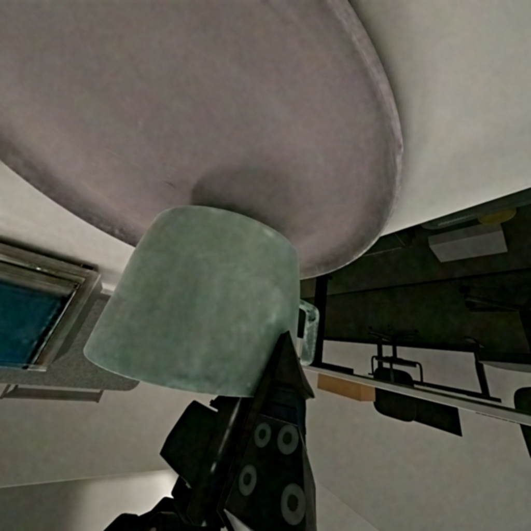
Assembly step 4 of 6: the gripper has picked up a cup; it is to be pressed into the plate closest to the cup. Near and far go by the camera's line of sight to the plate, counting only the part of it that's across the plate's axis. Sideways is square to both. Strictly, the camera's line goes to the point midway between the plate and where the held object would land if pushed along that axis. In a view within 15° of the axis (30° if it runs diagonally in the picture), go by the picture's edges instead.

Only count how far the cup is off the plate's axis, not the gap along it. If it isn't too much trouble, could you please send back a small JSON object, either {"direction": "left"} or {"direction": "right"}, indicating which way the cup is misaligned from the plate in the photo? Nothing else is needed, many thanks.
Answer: {"direction": "right"}

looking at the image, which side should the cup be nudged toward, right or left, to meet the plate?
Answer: left

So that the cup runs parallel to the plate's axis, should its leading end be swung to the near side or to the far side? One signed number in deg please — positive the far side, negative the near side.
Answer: 5

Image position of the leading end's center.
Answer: (230,244)

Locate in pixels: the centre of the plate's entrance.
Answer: (197,218)

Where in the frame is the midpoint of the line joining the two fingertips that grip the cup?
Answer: (284,338)

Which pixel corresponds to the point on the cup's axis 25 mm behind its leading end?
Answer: (222,273)

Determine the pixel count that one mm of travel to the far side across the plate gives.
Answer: 0.6

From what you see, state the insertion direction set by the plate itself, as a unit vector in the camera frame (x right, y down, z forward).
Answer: [0.18, -0.90, 0.39]

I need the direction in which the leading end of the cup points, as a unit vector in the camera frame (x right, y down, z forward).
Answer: [0.20, -0.93, 0.31]

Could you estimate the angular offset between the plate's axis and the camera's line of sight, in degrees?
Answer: 60

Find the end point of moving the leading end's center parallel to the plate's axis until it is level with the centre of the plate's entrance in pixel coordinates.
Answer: (234,231)

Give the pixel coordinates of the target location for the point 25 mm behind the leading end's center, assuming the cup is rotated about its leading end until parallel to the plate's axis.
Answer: (222,272)

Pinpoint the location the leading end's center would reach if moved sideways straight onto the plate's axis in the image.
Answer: (192,231)
